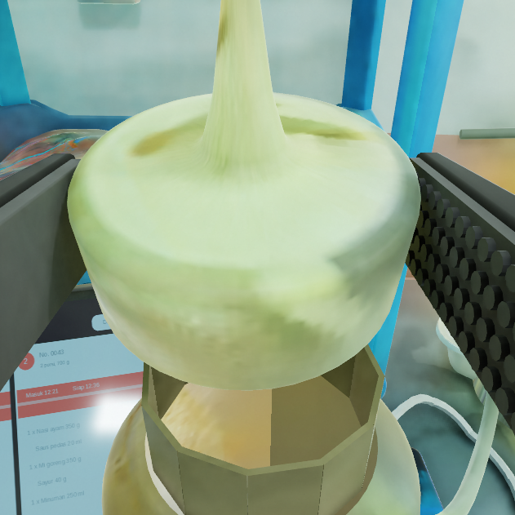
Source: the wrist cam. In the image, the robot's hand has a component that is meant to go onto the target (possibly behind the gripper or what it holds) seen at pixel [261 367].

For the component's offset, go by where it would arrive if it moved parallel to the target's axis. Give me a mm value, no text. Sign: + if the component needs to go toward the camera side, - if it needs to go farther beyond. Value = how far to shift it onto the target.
6
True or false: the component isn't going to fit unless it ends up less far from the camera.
True
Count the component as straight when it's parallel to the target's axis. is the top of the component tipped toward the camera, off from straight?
yes
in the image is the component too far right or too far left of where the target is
too far left
